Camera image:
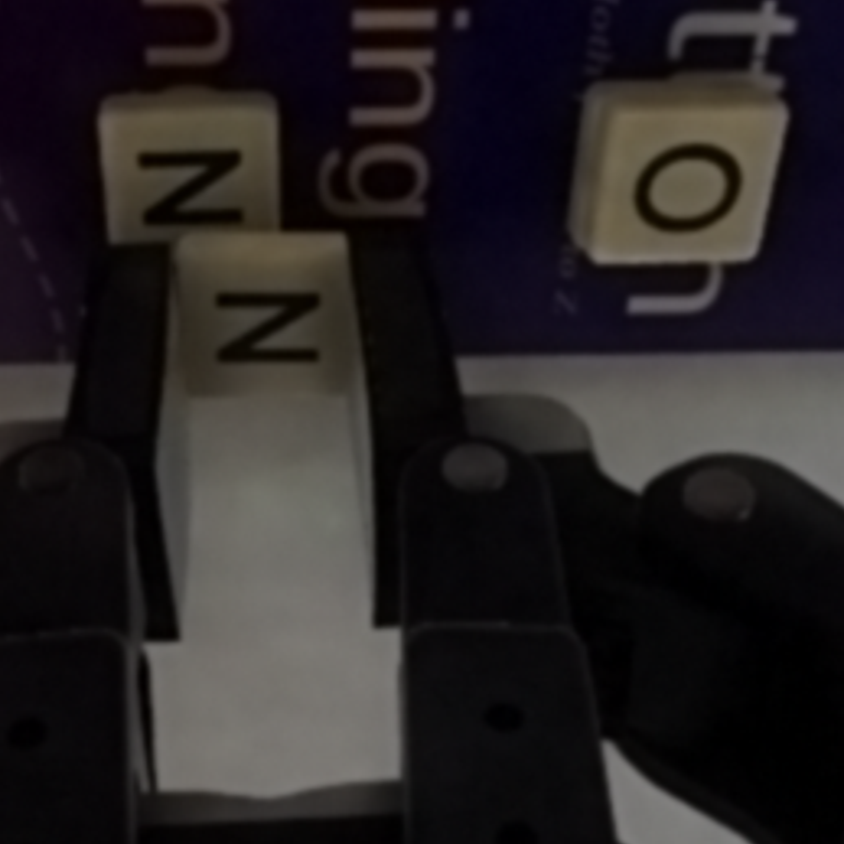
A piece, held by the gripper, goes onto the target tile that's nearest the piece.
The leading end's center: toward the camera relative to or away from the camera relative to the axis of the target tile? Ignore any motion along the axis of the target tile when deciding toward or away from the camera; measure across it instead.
away
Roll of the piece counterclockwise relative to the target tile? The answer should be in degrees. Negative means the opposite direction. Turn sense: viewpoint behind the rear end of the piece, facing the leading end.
-1
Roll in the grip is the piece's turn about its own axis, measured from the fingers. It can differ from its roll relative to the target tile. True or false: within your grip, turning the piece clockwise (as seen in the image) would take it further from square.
True
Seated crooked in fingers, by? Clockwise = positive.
+3°
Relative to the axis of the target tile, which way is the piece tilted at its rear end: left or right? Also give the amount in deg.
0°
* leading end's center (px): [266, 308]
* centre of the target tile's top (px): [191, 189]
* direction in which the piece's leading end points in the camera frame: [-0.04, -0.57, 0.82]
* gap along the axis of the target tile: 6.7 mm
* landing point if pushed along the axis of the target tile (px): [265, 277]
